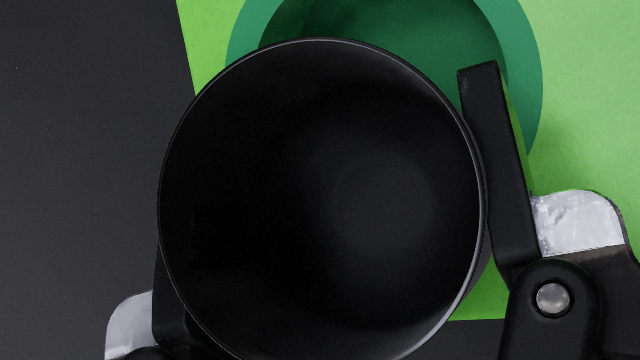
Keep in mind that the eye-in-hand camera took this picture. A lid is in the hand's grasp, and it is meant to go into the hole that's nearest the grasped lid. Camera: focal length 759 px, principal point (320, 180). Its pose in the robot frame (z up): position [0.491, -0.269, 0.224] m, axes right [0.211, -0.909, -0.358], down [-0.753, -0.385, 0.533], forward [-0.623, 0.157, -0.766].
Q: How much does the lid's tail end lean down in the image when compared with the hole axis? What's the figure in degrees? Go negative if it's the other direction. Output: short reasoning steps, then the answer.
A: Leading end at (385, 206)
50 mm back along its center line: (315, 207)
If it were straight, that would be at (325, 297)
The difference has a component of 83.3 px up in the image
At about 5.9 px/mm, that's 83.3 / 5.9 = 14.1 mm
Its tail end leans asin(14.1 / 50) = 16° that way, so its leading end points down in the image
So: -16

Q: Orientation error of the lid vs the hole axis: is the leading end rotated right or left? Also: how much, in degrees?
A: Right, 3°

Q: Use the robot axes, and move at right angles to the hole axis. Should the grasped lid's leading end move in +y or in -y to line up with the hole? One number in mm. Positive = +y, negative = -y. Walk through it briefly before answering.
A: Move right ≈ -3.7 mm, along [0.31, -0.94, -0.11]
Move down in the image ≈ -24.3 mm, along [-0.89, -0.33, 0.31]
y: -3.7 × -0.94 + -24.3 × -0.33 = 11.5 mm
So: 11.5

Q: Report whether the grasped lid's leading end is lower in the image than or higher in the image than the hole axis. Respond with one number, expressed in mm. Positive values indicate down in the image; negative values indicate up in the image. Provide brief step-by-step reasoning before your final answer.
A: Leading end at (385, 206), hole at (374, 93)
Gap along the axis ≈ 3.7 mm
Pushed straight in, it lands at (388, 201)
Its miss has a component of 106.7 px down in the image
Scale that way ≈ 4.4 px/mm
Offset = 106.7 / 4.4 = 24.2 mm
So: 24.2

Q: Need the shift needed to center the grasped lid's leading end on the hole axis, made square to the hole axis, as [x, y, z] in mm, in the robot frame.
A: [20.5, 11.4, -7.1]

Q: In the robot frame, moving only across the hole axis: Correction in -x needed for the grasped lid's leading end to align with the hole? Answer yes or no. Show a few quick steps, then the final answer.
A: Move right ≈ -3.7 mm, along [0.31, -0.94, -0.11]
Move down in the image ≈ -24.3 mm, along [-0.89, -0.33, 0.31]
x: -3.7 × 0.31 + -24.3 × -0.89 = 20.5 mm
So: No

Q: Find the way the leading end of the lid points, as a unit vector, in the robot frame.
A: [-0.55, -0.14, -0.82]

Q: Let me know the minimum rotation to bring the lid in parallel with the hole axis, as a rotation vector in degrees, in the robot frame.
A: [8, -15, -3]

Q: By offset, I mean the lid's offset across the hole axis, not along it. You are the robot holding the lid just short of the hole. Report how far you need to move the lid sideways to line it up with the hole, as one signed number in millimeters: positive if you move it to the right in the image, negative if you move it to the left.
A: -3.7 mm
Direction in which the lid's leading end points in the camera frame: [0.30, 0.03, 0.95]
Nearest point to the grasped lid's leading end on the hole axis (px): (370, 96)
